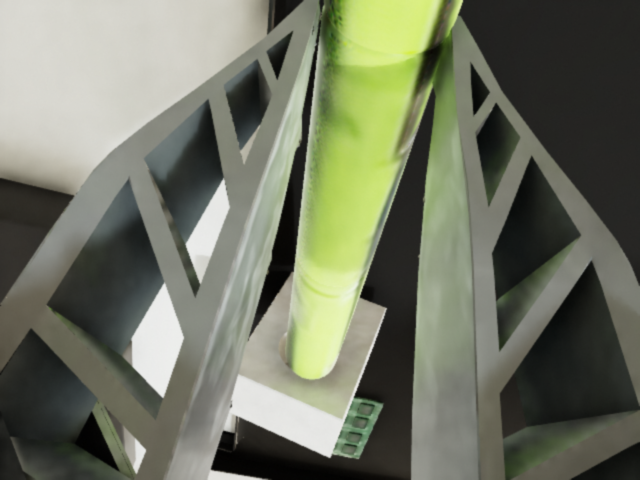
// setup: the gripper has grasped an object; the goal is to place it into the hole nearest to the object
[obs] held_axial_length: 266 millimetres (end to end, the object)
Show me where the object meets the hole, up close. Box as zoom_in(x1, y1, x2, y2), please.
zoom_in(140, 180, 420, 460)
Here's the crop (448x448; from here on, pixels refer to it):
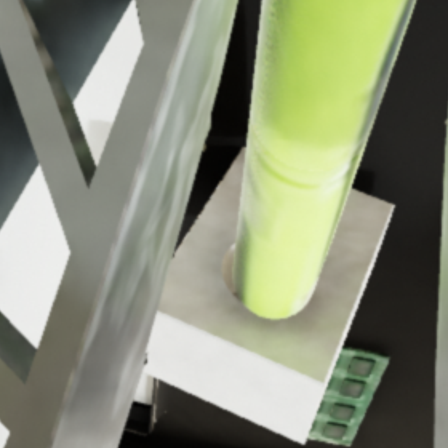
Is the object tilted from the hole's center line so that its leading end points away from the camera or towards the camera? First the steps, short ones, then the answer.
If it were straight, the object would be seen about 36° from end-on
It's seen about 21° from end-on
Its rear end leans 36 - 21 = 15° towards the camera, so its leading end points away from the camera
Answer: away
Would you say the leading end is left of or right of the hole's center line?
right
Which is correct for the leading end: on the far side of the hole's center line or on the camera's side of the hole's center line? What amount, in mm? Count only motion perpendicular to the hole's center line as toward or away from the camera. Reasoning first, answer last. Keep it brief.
Leading end at [274, 280], hole at [266, 271]
Gap along the axis ≈ 6.0 mm
Pushed straight in, it lands at [270, 295]
Its miss has a component of 22.8 px towards the camera
Scale that way ≈ 3.51 px/mm
Offset = 22.8 / 3.51 = 6.5 mm
Answer: camera's side, 6.5 mm
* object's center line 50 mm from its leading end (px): [298, 179]
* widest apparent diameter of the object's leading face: 81 px
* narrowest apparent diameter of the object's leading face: 77 px
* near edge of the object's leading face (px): [265, 319]
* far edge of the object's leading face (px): [282, 243]
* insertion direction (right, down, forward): [-0.15, 0.74, 0.66]
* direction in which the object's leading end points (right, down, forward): [-0.10, 0.55, 0.83]
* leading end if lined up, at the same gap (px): [269, 256]
